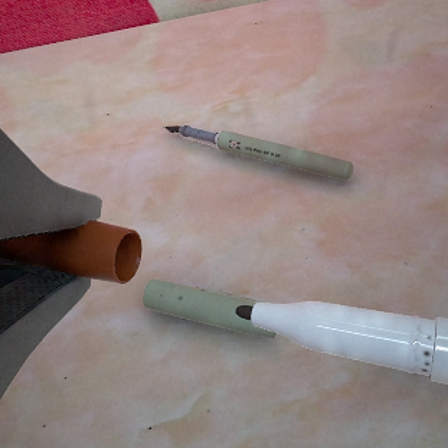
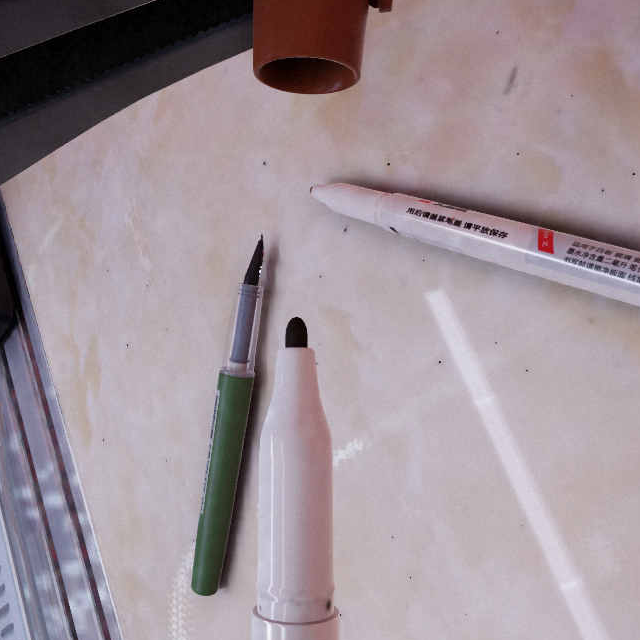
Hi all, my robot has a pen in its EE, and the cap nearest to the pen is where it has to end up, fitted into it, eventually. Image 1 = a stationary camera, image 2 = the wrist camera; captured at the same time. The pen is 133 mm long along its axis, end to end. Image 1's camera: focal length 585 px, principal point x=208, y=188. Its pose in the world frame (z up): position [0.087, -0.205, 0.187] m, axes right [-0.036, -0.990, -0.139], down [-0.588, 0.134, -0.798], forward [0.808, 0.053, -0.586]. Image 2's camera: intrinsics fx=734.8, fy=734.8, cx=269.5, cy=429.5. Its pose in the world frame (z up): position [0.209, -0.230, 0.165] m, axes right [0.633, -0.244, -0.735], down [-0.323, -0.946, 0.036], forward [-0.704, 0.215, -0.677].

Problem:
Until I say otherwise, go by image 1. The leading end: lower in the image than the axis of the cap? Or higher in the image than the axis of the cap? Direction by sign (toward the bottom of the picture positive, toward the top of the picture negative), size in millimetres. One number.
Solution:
5
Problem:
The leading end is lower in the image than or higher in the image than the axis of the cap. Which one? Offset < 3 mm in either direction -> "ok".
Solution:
lower
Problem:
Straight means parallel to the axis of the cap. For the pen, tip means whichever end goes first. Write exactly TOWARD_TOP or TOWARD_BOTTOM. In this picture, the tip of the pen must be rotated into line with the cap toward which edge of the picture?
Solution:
TOWARD_TOP
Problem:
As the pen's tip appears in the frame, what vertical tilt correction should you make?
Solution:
Tip tilted up
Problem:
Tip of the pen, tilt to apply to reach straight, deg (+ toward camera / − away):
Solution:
-3°
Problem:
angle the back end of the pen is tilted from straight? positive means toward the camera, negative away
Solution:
-3°
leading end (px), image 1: x=235, y=310
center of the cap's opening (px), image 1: x=128, y=256
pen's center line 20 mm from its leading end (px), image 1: x=350, y=332
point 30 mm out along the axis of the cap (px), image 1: x=276, y=288
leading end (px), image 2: x=296, y=316
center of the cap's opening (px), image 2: x=306, y=76
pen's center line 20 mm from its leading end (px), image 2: x=295, y=497
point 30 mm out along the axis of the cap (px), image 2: x=288, y=379
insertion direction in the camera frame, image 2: [0.06, -0.99, -0.11]
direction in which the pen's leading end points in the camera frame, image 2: [0.00, -1.00, -0.08]
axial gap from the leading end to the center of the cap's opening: 23 mm
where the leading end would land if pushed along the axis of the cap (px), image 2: x=309, y=95
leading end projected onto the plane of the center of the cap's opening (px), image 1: x=123, y=284
